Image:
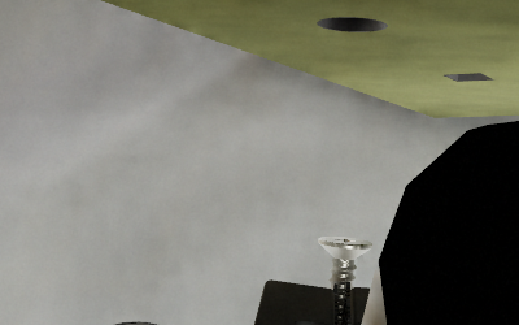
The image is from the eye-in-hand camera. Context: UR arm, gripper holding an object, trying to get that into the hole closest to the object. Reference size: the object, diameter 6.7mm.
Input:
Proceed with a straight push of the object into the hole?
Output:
Not yet. Swing the object's rear end 3.7 deg to the right and 9.7 deg toward the viewer, pivoting on its leading end. Move the object 2.2 mm toward the viewer. Then guide it straight in.
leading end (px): (345, 240)
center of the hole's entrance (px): (352, 24)
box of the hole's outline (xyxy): [319, 17, 384, 31]
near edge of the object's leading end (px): (345, 244)
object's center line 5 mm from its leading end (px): (341, 281)
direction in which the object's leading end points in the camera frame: [0.10, -0.99, -0.09]
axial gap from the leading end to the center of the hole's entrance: 26.1 mm
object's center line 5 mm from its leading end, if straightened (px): (344, 281)
